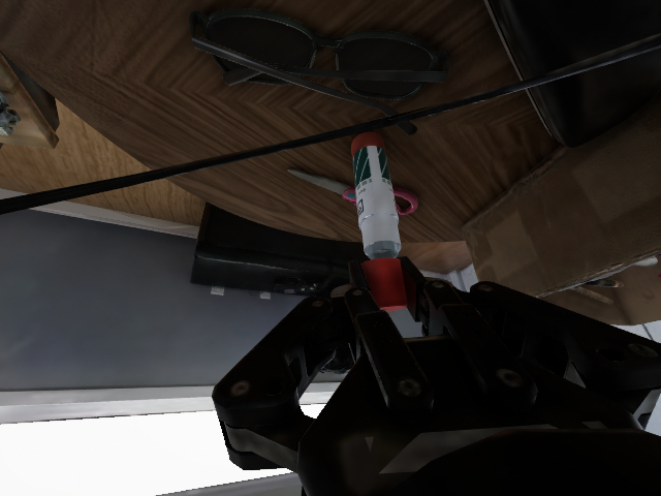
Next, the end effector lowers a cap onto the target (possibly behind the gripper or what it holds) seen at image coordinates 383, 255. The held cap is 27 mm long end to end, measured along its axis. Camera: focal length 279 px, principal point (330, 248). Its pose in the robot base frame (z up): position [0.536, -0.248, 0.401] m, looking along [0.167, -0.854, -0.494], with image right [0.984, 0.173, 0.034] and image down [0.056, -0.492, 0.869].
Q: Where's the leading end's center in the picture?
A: (378, 264)
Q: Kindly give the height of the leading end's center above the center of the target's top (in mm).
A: 8.5 mm
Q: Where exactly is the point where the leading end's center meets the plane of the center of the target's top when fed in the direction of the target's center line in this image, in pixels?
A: (376, 252)
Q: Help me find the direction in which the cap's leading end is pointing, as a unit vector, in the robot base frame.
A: [-0.08, 0.14, -0.99]
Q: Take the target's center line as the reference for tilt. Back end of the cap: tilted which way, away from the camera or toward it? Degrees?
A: Away from the camera, 9.3°
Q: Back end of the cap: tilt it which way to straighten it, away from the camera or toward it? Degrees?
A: Toward the camera, 9.3°
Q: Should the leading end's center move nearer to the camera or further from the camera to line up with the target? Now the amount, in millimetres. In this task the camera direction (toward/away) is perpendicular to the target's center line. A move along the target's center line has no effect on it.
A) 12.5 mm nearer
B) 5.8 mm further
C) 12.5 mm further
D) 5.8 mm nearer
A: B
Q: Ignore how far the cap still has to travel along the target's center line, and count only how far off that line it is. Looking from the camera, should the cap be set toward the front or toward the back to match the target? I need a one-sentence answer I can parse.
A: It should be set toward the back.
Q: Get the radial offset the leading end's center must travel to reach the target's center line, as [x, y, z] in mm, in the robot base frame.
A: [5.6, -4.0, 0.0]
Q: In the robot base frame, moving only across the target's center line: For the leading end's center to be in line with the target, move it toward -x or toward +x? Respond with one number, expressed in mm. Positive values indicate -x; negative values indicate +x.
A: -5.6
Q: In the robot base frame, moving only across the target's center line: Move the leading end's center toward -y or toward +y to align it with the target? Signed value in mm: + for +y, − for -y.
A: -4.0
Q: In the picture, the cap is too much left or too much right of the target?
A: Too much left
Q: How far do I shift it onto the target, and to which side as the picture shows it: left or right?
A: 3.7 mm to the right
